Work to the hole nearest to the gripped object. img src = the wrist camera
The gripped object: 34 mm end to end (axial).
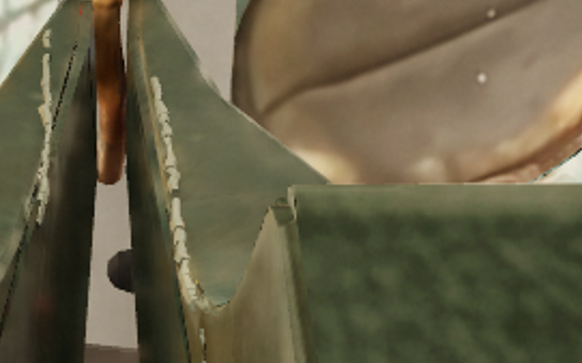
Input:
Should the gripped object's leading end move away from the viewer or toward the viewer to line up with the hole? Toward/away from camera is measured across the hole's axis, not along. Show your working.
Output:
Leading end at (108, 174), hole at (135, 270)
Gap along the axis ≈ 23.1 mm
Pushed straight in, it lands at (104, 289)
Its miss has a component of 19.5 px toward the viewer
Scale that way ≈ 6.58 px/mm
Offset = 19.5 / 6.58 = 3.0 mm
=> Away
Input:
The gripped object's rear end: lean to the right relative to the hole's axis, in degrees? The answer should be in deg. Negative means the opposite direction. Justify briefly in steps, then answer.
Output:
Leading end at (108, 174)
20 mm back along its center line: (108, 54)
If it were straight, that would be at (111, 56)
The difference has a component of 3.6 px to the left
At about 9.25 px/mm, that's 3.6 / 9.25 = 0.4 mm
Its rear end leans asin(0.4 / 20) = 1° that way, so its leading end points to the right
=> -1
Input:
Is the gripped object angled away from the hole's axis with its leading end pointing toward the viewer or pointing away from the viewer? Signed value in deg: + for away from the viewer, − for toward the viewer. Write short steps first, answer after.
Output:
If it were straight, the gripped object would be seen about 39° from end-on
It's seen about 40° from end-on
Its rear end leans 40 - 39 = 1° away from the viewer, so its leading end points toward the viewer
=> -1
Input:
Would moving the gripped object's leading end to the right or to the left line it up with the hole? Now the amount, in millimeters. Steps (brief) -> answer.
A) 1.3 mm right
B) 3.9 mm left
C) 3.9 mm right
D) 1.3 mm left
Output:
Leading end at (108, 174), hole at (135, 270)
Gap along the axis ≈ 23.1 mm
Pushed straight in, it lands at (104, 289)
Its miss has a component of 30.6 px to the left
Scale that way ≈ 7.76 px/mm
Offset = 30.6 / 7.76 = 3.9 mm
=> C
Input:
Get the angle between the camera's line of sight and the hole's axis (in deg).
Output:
35°
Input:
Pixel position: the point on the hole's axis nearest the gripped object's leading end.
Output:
(142, 156)
